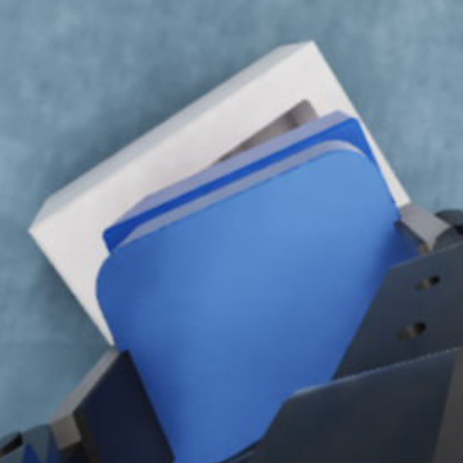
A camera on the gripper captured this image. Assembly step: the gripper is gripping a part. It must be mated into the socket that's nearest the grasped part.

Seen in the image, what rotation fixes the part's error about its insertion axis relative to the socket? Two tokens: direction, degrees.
anticlockwise 9

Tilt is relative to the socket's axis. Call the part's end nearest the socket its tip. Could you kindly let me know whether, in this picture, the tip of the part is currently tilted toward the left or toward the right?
The tip is tilted toward the right.

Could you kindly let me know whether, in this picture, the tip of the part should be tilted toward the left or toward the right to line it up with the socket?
The tip should be tilted toward the left.

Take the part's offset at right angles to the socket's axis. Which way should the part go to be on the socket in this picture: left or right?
right

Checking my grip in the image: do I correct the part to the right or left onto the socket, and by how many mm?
Right, 1.6 mm

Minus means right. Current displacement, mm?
1.6 mm
